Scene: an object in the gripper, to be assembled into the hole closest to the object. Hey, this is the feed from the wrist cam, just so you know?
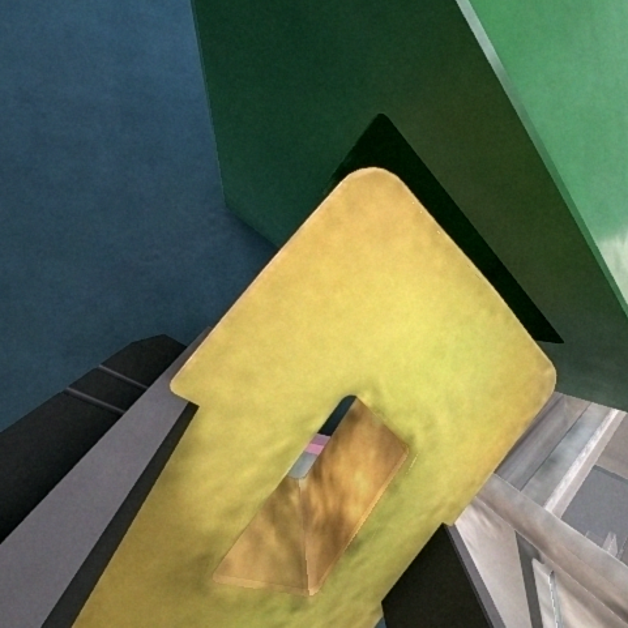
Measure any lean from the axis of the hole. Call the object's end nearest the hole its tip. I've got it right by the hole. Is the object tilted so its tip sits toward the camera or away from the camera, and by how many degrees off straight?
Tip toward the camera, 10°
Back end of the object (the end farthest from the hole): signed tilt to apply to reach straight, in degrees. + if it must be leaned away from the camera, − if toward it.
-10°
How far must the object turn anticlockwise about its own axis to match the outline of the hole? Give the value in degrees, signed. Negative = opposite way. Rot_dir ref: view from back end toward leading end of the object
-1
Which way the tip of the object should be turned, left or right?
It should be turned to the left.
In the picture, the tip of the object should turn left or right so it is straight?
left
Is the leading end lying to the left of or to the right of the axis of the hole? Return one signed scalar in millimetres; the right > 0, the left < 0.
1.9
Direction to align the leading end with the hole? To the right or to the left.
left
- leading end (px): [446, 278]
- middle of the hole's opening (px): [442, 267]
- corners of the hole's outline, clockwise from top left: [380, 107], [566, 344], [467, 331], [319, 190]
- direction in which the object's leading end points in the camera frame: [0.62, -0.79, 0.02]
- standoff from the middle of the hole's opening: 3.5 mm
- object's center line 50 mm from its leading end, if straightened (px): [345, 495]
